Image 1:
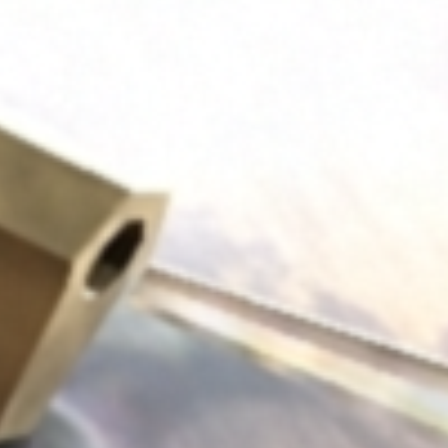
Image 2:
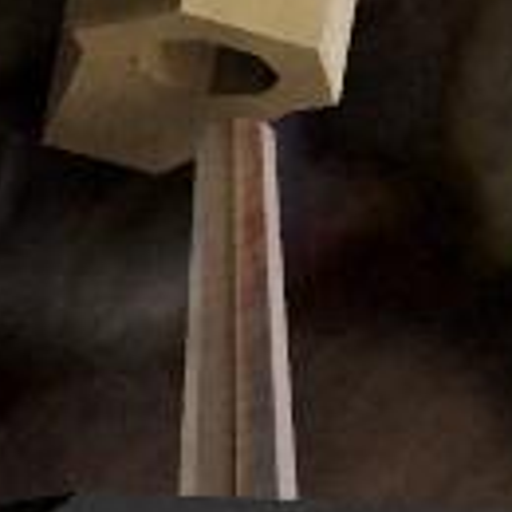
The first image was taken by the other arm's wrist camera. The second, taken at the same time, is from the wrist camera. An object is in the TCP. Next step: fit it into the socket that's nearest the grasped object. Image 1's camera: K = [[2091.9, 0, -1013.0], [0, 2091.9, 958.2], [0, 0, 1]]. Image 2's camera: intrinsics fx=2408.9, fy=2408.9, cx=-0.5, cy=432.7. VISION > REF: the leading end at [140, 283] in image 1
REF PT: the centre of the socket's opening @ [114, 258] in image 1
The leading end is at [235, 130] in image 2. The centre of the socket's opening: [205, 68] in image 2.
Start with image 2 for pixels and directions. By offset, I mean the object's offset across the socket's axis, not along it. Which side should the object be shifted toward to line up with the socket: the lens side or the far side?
the lens side

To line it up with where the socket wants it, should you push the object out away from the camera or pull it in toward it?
Pull in

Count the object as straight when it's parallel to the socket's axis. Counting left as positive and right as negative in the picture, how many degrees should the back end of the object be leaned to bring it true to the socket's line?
10°
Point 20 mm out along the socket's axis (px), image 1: [243, 325]
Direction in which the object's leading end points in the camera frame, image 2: [0.02, -0.98, 0.21]
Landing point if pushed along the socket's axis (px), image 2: [242, 90]
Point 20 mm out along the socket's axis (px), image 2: [162, 311]
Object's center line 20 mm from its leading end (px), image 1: [283, 340]
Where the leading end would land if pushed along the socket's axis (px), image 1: [118, 272]
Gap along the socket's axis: 3.4 mm

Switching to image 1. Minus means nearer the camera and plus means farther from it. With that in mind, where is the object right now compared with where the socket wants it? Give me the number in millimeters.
+4.4 mm

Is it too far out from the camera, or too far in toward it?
Too far out from the camera, 4.4 mm.
